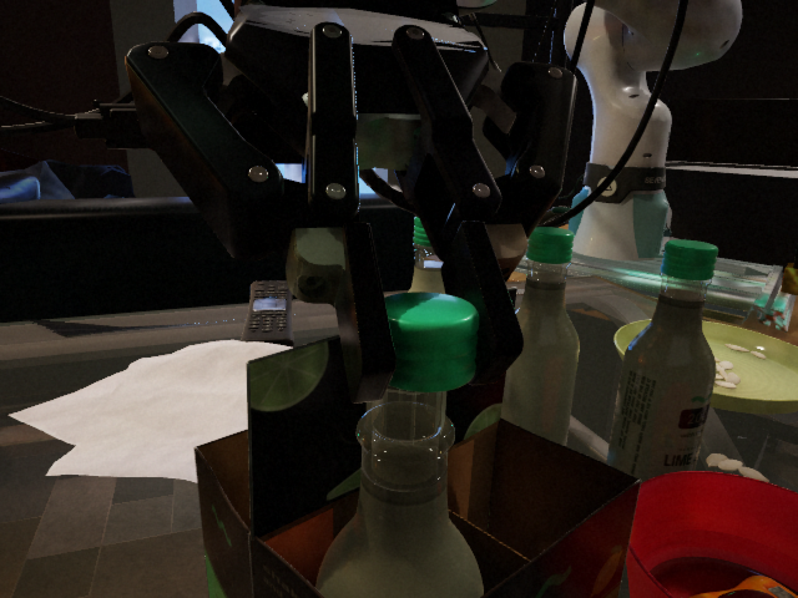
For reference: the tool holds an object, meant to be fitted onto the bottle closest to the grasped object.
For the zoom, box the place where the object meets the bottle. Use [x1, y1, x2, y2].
[320, 250, 500, 430]
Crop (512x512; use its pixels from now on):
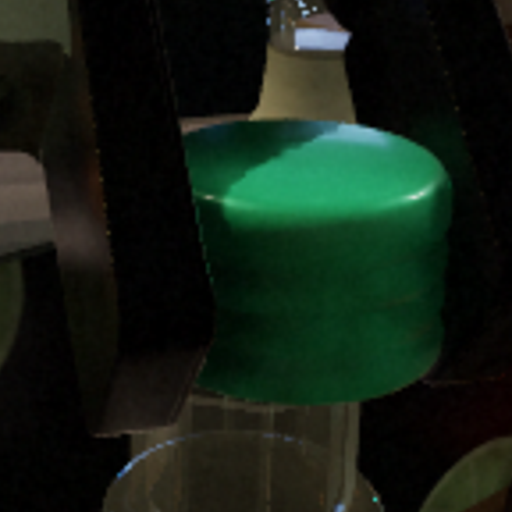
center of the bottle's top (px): (248, 358)
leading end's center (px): (291, 342)
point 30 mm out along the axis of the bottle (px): (261, 28)
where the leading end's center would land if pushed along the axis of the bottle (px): (290, 367)
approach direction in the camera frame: [-0.03, 0.95, 0.31]
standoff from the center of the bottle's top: 2 mm
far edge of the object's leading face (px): (291, 284)
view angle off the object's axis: 65.3°
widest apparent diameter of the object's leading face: 299 px
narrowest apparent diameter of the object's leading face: 127 px
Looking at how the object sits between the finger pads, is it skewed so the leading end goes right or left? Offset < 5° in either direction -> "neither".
neither
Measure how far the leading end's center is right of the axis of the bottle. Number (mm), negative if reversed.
4
